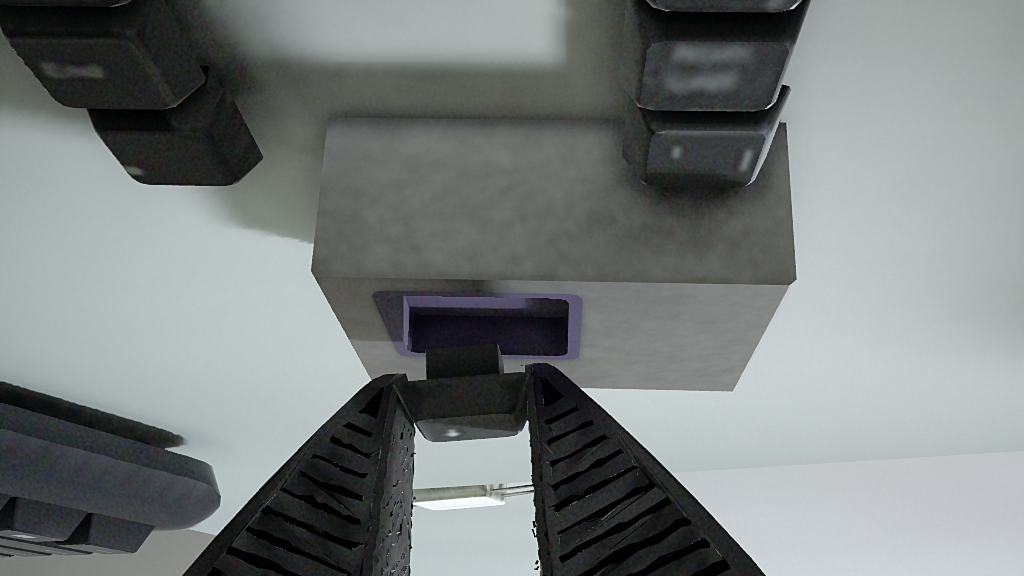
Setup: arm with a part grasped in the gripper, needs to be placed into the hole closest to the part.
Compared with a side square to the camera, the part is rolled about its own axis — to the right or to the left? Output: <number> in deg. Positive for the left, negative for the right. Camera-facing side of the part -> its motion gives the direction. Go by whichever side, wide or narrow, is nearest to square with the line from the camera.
6
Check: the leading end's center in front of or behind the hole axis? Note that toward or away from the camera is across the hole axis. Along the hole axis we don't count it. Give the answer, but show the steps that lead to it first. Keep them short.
Leading end at (465, 357), hole at (482, 328)
Gap along the axis ≈ 3.4 mm
Pushed straight in, it lands at (466, 334)
Its miss has a component of 7.1 px away from the viewer
Scale that way ≈ 2.35 px/mm
Offset = 7.1 / 2.35 = 3.0 mm
=> Behind
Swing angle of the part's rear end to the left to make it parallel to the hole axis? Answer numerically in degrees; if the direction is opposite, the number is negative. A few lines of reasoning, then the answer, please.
Leading end at (465, 357)
10 mm back along its center line: (468, 427)
If it were straight, that would be at (461, 427)
The difference has a component of 7.2 px to the right
At about 7.33 px/mm, that's 7.2 / 7.33 = 1.0 mm
Its rear end leans asin(1.0 / 10) = 6° that way, so its leading end points to the left
=> 6
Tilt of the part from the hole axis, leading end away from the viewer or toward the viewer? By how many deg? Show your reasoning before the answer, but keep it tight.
Leading end at (465, 357)
10 mm back along its center line: (468, 427)
If it were straight, that would be at (461, 427)
The difference has a component of 0.2 px away from the viewer
At about 1.8 px/mm, that's 0.2 / 1.8 = 0.1 mm
Its rear end leans asin(0.1 / 10) = 1° that way, so its leading end points toward the viewer
=> 1° toward
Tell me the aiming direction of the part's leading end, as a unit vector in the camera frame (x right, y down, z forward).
[-0.06, -0.93, 0.35]
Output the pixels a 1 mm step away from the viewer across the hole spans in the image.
2.4
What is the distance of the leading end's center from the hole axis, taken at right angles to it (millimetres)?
3.7
